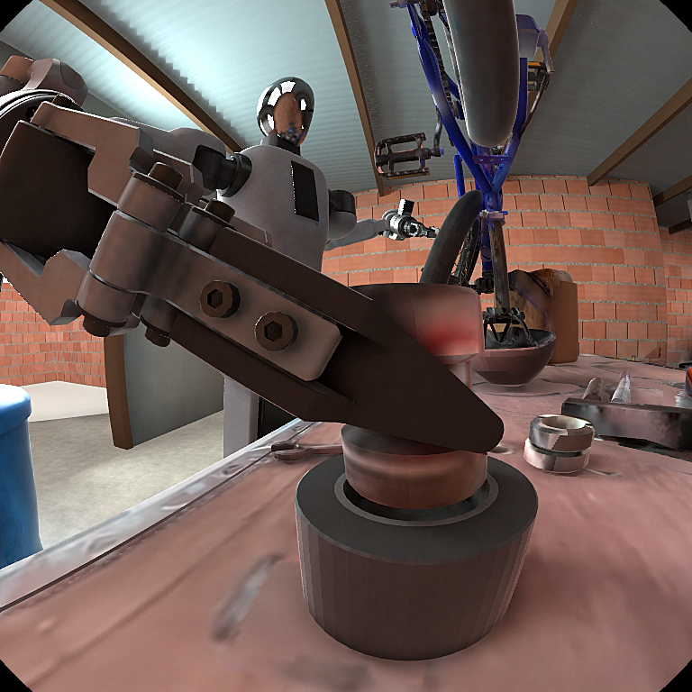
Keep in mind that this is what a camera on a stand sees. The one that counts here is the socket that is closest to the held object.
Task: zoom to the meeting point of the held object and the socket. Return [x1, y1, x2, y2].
[300, 240, 630, 570]
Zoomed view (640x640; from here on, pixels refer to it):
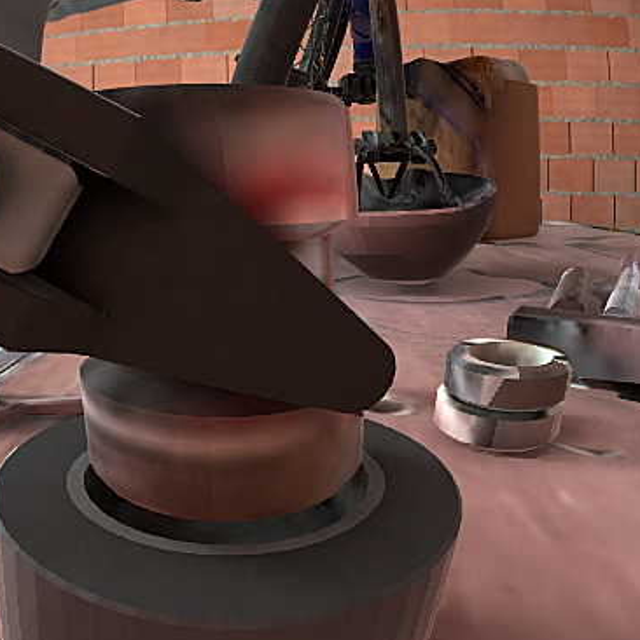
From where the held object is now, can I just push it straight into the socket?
Yes. It's lined up and straight, so push it straight in.
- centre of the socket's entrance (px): (228, 474)
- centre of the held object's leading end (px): (226, 458)
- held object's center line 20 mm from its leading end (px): (232, 309)
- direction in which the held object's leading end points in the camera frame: [0.02, 1.00, 0.06]
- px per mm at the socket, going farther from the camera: 3.4
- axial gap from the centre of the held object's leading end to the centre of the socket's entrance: 2.2 mm
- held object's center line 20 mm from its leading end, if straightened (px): (233, 308)
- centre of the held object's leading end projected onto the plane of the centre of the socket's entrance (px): (225, 473)
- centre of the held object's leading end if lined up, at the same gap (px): (229, 459)
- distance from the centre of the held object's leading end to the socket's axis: 0.4 mm
